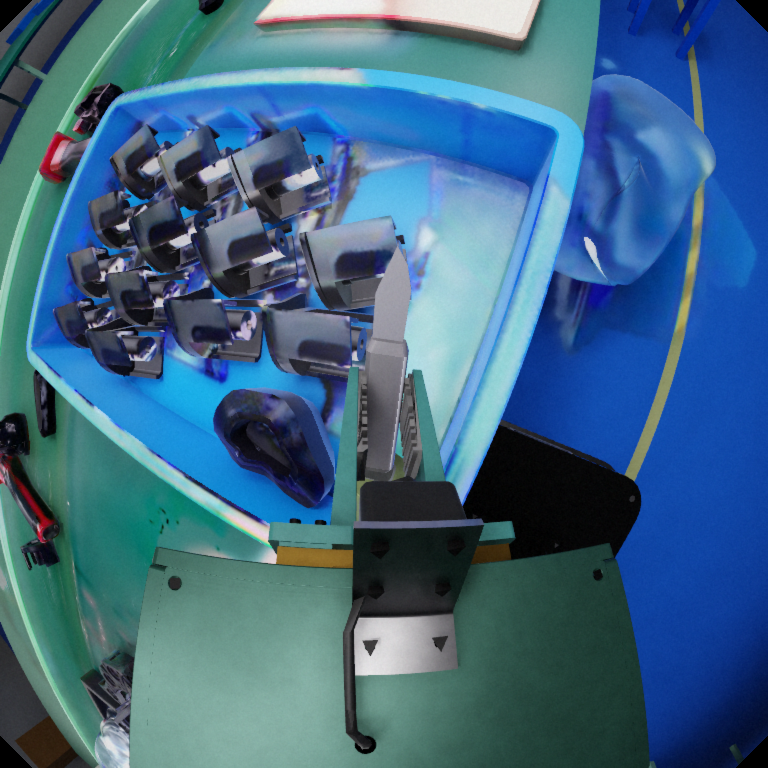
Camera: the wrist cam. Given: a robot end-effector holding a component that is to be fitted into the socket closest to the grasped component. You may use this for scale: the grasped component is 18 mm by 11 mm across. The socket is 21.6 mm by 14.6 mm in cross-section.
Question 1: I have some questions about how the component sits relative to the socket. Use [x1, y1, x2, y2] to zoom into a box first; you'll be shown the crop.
[300, 370, 450, 520]
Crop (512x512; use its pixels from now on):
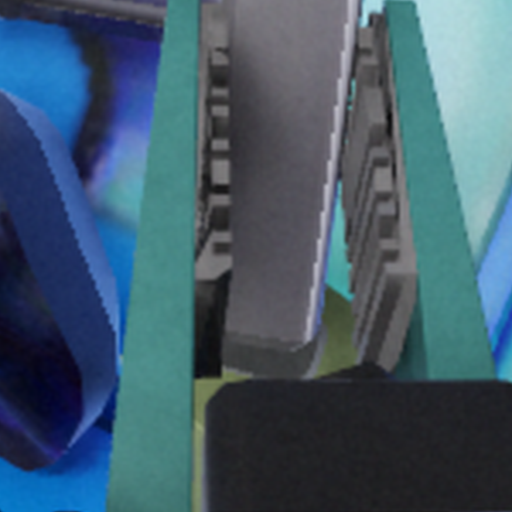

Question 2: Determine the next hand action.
Swing the component's back end 3 deg toward the viewer, pivoting on its leading end. Turn it 5 deg clockwise, as seen from its back end. Move the component 1.7 mm to the left. Then push it straight in.
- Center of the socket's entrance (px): [250, 336]
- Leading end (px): [261, 328]
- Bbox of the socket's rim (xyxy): [172, 289, 325, 386]
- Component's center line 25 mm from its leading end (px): [273, 210]
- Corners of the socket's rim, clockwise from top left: [200, 289], [325, 320], [303, 386], [172, 352]
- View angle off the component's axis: 44 deg
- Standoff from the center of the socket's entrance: 3.1 mm
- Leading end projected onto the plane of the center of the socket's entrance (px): [260, 341]
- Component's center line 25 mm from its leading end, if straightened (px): [272, 216]
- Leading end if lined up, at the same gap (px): [251, 324]
